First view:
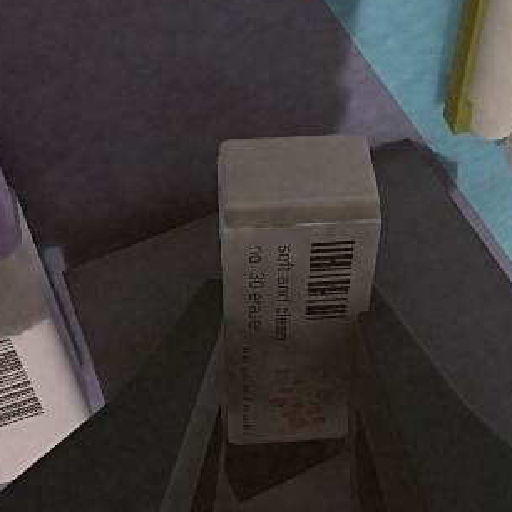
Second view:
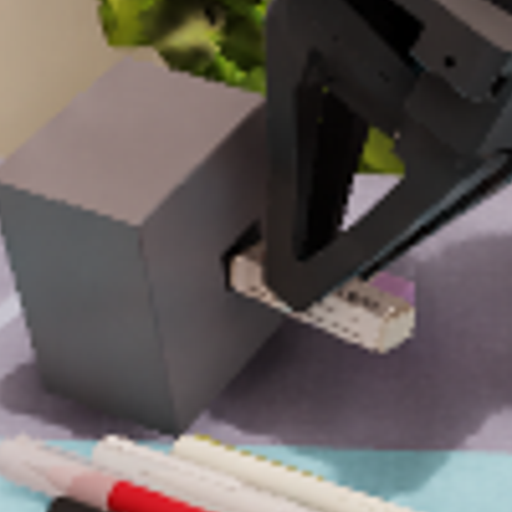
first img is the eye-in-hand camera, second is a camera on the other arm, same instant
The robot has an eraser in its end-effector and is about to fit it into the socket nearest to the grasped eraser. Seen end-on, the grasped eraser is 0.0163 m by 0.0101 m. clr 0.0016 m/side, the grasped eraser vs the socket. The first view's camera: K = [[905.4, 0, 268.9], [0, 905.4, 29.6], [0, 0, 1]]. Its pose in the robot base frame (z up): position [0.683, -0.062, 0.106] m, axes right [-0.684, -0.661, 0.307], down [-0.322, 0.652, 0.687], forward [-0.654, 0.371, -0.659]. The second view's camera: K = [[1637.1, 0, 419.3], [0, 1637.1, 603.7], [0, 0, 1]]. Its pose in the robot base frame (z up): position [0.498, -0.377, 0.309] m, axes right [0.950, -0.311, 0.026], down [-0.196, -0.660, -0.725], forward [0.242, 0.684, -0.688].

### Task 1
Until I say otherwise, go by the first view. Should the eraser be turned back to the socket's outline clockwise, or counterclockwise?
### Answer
counterclockwise

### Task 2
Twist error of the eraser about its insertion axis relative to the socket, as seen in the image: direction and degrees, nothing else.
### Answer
clockwise 20°

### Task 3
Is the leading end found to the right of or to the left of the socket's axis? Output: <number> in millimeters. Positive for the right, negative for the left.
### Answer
0

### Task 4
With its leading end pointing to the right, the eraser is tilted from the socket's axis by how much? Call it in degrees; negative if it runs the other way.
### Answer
0

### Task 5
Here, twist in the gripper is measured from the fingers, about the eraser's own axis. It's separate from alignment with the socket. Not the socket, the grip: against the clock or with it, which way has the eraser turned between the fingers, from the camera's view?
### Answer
against

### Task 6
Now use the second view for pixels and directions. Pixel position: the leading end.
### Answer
[245, 262]

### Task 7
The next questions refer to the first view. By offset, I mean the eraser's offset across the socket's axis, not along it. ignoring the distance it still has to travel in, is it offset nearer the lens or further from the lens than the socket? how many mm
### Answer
further from the lens, 2 mm

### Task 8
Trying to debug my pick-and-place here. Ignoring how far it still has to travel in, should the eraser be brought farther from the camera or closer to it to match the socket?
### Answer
Closer

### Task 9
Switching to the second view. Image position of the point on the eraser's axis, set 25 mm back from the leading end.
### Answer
[320, 295]

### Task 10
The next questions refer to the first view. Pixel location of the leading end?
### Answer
[285, 409]

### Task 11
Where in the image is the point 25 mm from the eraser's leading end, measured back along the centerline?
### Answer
[290, 309]

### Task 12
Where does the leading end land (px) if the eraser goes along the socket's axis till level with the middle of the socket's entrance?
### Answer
[285, 414]

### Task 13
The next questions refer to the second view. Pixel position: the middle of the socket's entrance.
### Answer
[242, 255]

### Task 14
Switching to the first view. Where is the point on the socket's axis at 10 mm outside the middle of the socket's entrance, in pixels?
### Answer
[284, 396]

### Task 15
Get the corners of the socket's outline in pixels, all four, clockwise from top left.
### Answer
[200, 411], [324, 354], [369, 440], [238, 505]

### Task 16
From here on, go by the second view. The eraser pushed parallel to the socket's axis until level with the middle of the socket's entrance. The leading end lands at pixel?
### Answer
[241, 260]

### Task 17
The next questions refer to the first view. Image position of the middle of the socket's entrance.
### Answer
[283, 425]

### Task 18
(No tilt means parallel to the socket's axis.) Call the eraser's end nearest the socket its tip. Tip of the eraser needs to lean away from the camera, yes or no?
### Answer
Yes

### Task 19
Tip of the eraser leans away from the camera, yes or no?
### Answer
No

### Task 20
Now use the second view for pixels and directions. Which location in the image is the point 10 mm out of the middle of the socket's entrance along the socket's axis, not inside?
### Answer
[272, 265]
